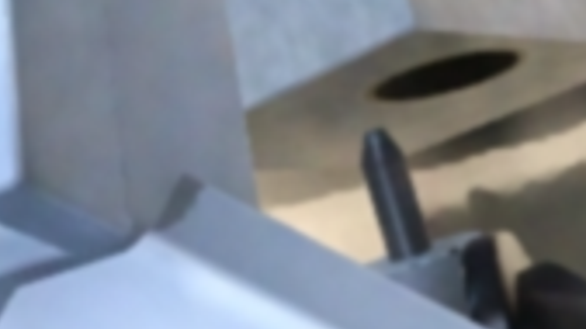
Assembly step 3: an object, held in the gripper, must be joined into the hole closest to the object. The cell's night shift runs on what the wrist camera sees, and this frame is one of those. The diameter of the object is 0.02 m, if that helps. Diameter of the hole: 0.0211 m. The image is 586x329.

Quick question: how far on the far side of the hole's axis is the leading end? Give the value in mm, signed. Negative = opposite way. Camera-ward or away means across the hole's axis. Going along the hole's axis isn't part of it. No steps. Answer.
-4.7
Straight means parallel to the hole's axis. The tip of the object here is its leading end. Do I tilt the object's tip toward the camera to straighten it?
No.
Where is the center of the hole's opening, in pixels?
[446, 76]
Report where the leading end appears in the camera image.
[373, 130]
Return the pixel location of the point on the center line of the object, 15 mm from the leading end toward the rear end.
[406, 237]
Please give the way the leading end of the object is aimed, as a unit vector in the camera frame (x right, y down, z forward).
[-0.30, -0.95, 0.10]
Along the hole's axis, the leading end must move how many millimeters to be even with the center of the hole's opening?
5.8 mm
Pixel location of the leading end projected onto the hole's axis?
[457, 115]
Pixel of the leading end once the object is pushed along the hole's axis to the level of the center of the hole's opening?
[363, 89]
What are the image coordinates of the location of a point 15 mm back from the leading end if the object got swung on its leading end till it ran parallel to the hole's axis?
[399, 239]
